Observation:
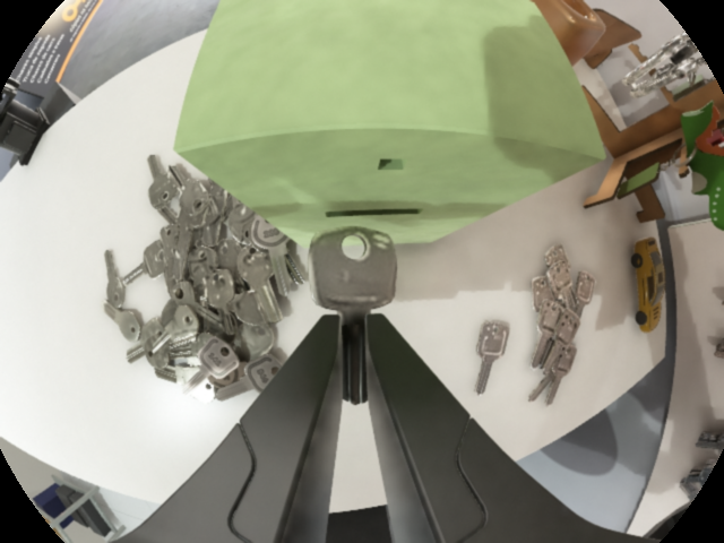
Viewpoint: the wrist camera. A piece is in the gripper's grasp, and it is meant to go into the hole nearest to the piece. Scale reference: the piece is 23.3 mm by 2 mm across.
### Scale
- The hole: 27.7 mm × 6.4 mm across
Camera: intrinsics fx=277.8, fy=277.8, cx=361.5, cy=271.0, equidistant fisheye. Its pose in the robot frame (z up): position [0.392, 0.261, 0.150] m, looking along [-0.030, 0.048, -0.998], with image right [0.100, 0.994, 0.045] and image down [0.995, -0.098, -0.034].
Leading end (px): [353, 226]
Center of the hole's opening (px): [374, 212]
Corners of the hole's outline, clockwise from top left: [324, 211], [424, 208], [419, 213], [326, 217]
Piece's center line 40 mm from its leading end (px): [356, 380]
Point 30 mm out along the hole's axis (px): [380, 318]
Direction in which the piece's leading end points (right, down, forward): [-0.02, -1.00, 0.07]
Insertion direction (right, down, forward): [-0.05, -1.00, 0.03]
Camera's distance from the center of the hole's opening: 7.9 cm
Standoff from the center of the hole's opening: 5.0 mm
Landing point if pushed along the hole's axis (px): [352, 207]
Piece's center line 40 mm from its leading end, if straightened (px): [361, 378]

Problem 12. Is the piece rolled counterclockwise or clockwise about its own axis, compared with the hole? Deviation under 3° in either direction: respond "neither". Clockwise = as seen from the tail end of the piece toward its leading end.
Clockwise

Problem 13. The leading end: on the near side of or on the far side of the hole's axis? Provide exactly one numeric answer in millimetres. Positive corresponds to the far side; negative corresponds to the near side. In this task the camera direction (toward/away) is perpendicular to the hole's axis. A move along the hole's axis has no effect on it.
-6.6

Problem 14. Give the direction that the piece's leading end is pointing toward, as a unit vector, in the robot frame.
[-1.00, 0.08, -0.03]

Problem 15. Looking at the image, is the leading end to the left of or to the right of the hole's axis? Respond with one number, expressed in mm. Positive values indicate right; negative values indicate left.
-5.9

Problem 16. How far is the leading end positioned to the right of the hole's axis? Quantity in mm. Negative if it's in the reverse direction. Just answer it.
-5.9

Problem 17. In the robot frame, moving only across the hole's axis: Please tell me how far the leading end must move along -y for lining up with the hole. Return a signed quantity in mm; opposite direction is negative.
-6.3

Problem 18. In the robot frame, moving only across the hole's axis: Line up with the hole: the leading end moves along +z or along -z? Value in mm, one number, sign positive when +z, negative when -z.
-6.2

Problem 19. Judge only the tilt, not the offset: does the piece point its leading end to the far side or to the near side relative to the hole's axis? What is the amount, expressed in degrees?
Far side, 2.1°

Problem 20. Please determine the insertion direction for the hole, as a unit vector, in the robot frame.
[-1.00, 0.05, 0.00]

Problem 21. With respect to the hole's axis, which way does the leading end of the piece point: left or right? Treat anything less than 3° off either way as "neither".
neither
